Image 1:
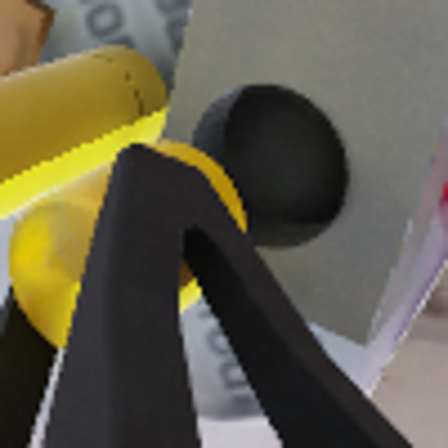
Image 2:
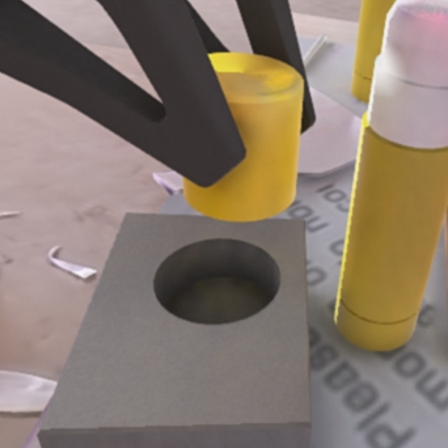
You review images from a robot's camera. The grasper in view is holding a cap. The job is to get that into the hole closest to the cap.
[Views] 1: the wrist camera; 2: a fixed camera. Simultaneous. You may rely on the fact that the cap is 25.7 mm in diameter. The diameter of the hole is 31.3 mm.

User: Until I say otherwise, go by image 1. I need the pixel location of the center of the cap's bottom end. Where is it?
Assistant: [173, 216]
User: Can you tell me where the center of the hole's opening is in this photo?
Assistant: [266, 167]
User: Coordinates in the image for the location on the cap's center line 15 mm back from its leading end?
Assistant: [126, 248]
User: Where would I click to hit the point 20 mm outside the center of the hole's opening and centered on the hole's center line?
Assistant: [219, 198]
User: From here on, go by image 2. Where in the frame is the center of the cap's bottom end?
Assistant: [240, 189]
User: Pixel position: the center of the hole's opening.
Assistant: [219, 277]
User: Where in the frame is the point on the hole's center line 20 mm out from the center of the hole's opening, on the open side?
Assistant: [217, 215]
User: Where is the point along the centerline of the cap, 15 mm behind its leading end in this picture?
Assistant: [241, 132]
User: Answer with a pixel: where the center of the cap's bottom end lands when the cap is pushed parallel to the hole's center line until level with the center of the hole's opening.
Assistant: [240, 267]
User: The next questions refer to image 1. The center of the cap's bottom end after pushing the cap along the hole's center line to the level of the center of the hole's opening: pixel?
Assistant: [237, 176]
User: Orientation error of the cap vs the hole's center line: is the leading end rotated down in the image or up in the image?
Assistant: up
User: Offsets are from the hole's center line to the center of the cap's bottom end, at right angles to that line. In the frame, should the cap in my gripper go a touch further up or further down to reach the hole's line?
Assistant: up
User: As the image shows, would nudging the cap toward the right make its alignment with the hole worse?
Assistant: No
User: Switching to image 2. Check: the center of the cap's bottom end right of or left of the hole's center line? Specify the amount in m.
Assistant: 0.0054 m right
